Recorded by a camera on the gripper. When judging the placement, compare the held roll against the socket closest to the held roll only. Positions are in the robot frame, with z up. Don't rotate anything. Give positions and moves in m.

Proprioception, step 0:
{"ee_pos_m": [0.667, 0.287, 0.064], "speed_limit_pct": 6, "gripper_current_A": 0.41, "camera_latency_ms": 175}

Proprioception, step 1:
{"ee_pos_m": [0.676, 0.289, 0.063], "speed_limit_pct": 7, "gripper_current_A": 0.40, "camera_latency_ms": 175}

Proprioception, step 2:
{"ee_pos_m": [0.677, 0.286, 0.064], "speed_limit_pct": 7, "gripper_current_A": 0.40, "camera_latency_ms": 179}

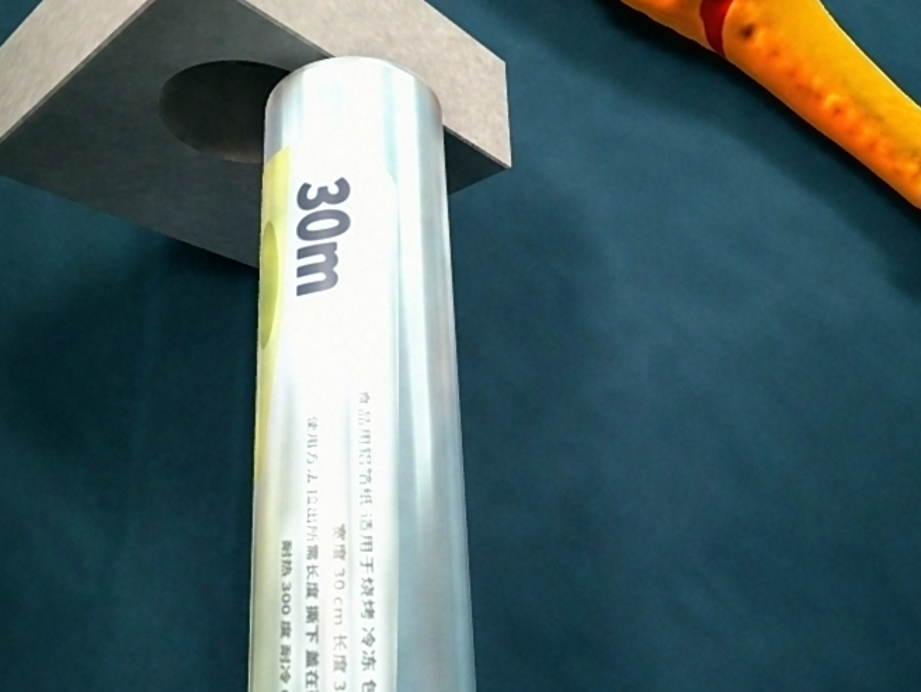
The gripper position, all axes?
[0.677, 0.286, 0.064]
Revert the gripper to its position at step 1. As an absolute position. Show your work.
Now at [0.677, 0.286, 0.064]
Move by [-0.001, 0.003, -0.001]
x: 0.677 - 0.001 = 0.676
y: 0.286 + 0.003 = 0.289
z: 0.064 - 0.001 = 0.063
So: [0.676, 0.289, 0.063]
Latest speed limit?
7%
